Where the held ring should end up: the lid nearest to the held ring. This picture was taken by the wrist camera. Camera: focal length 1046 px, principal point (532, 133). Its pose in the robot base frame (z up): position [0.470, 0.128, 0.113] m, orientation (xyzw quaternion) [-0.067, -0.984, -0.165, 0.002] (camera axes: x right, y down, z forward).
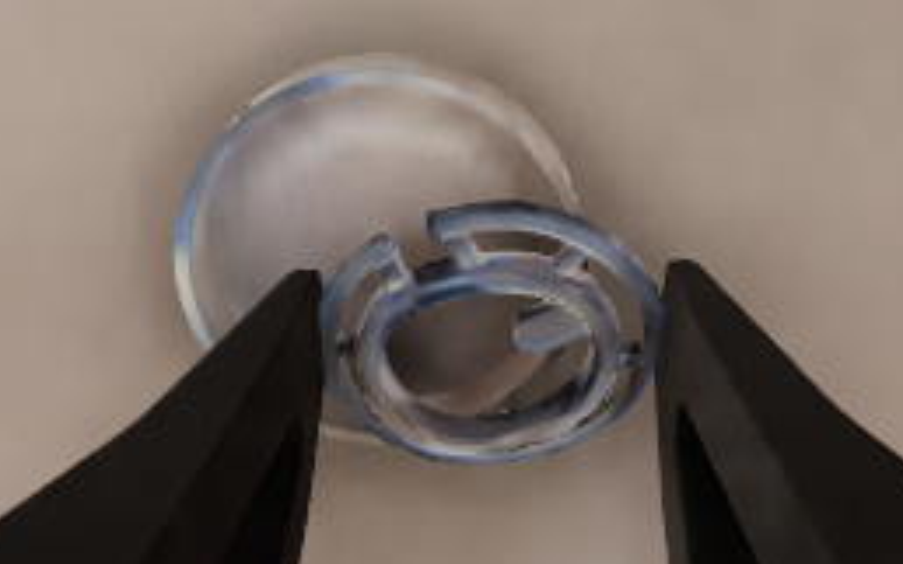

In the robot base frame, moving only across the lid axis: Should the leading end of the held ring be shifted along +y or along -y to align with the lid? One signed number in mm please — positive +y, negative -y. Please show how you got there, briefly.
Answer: Move right ≈ -12.4 mm, along [-0.96, 0.28, 0.00]
Move farther from the camera ≈ -2.8 mm, along [0.28, 0.96, 0.00]
y: -12.4 × 0.28 + -2.8 × 0.96 = -6.2 mm
Final answer: -6.2
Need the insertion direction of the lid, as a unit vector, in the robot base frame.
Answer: [0.00, 0.00, -1.00]
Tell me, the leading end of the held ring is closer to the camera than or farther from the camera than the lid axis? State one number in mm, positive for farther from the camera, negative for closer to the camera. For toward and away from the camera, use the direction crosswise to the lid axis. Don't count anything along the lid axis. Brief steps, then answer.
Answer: Leading end at (484, 335), lid at (382, 269)
Gap along the axis ≈ 7.2 mm
Pushed straight in, it lands at (485, 304)
Its miss has a component of 21.7 px farther from the camera
Scale that way ≈ 7.72 px/mm
Offset = 21.7 / 7.72 = 2.8 mm
Final answer: 2.8
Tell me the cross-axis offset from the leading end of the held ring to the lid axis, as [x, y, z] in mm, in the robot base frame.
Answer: [11.1, -6.1, 0.0]
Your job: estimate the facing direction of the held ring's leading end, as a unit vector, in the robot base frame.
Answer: [-0.05, -0.27, -0.96]
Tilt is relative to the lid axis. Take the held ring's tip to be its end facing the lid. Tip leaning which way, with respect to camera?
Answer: Toward the camera.
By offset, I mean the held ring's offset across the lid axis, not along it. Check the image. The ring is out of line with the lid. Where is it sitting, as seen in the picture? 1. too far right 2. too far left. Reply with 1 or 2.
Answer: 1
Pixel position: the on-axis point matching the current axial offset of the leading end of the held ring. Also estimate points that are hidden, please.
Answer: (375, 299)
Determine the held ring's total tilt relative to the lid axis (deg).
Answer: 16
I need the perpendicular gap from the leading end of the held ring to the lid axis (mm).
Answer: 12.7
